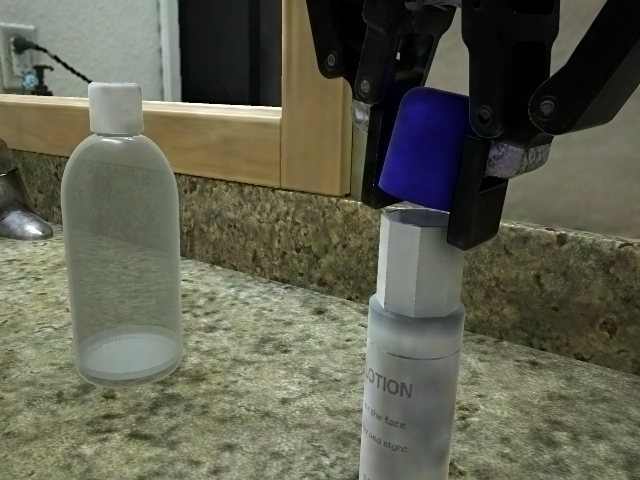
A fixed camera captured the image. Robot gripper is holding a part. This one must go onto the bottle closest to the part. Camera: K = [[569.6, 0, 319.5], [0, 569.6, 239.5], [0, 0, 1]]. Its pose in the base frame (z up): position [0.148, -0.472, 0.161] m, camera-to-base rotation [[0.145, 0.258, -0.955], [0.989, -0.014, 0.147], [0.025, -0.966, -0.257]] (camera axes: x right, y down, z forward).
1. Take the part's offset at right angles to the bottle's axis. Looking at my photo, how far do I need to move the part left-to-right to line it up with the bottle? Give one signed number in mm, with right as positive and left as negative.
-0.8 mm
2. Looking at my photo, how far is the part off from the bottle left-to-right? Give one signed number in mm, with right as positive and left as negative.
+0.8 mm
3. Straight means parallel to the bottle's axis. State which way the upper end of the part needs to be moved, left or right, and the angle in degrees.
Left, 11 degrees
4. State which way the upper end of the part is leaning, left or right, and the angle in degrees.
Right, 11 degrees
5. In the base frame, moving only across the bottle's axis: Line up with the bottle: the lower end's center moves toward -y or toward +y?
-y
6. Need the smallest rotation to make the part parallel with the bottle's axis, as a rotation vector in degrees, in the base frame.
[10, -5, 0]
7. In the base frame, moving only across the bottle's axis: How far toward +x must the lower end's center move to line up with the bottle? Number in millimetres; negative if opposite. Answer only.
1.1
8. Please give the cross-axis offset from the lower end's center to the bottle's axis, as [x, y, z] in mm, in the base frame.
[1.1, -1.2, 0.0]
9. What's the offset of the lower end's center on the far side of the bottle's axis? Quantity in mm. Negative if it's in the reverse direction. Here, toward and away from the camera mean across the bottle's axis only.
1.5
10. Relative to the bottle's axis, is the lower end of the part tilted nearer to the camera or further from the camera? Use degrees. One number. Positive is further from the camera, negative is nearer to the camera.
1
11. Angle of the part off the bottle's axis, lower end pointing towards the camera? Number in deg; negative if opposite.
-1
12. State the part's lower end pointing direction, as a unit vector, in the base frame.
[-0.09, -0.18, -0.98]
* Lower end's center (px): [428, 196]
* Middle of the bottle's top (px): [424, 217]
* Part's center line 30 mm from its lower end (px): [452, 112]
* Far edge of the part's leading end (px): [428, 187]
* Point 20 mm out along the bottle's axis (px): [428, 161]
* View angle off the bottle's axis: 78°
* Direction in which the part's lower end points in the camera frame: [-0.21, 0.93, 0.31]
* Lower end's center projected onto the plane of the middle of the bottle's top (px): [426, 216]
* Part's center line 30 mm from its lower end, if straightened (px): [434, 109]
